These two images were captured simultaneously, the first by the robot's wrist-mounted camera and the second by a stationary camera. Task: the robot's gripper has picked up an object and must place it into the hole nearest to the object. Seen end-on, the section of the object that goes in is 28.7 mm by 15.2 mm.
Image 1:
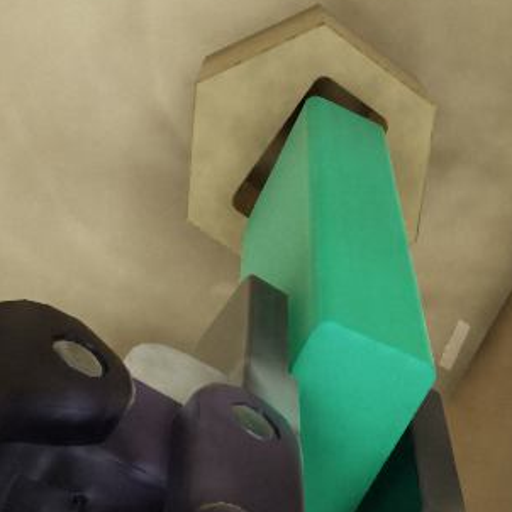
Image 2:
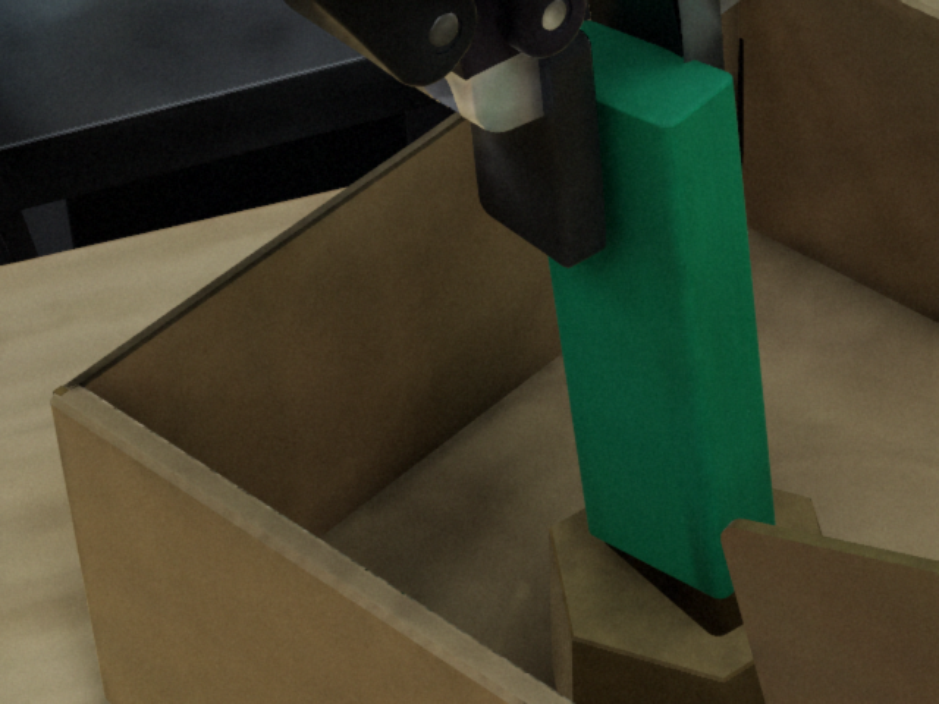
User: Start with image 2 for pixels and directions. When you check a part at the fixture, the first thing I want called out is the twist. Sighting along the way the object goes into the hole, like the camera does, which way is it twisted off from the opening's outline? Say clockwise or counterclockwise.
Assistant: counterclockwise
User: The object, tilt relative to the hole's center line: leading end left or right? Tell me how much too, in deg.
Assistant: Right, 5.8°
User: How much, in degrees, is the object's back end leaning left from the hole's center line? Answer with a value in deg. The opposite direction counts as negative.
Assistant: 5.8
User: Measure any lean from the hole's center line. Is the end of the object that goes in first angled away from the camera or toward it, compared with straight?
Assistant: toward
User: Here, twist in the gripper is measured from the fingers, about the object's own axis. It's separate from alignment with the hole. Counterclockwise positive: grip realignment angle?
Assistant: -9.7°
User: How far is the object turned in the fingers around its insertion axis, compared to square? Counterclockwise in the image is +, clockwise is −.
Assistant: 9.7°
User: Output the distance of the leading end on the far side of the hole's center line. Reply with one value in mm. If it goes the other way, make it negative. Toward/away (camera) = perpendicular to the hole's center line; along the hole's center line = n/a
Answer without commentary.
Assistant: -0.3
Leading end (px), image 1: [313, 181]
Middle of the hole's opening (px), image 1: [308, 164]
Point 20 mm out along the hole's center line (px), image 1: [311, 190]
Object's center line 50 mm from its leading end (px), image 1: [318, 298]
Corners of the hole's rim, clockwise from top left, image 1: [321, 71], [392, 124], [296, 252], [227, 203]
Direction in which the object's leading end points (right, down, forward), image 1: [0.01, -0.50, 0.87]
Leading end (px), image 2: [682, 540]
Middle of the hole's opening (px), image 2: [694, 565]
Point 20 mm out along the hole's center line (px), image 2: [696, 474]
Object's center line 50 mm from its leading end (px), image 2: [652, 293]
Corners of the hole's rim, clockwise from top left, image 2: [598, 537], [673, 494], [792, 594], [716, 640]
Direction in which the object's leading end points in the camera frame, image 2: [0.14, 0.77, 0.62]
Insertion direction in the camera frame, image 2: [0.04, 0.75, 0.66]
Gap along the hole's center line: 5.8 mm
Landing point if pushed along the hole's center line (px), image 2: [682, 566]
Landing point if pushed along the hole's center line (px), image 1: [312, 174]
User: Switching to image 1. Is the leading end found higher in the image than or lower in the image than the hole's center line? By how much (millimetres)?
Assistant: Lower, 1.8 mm
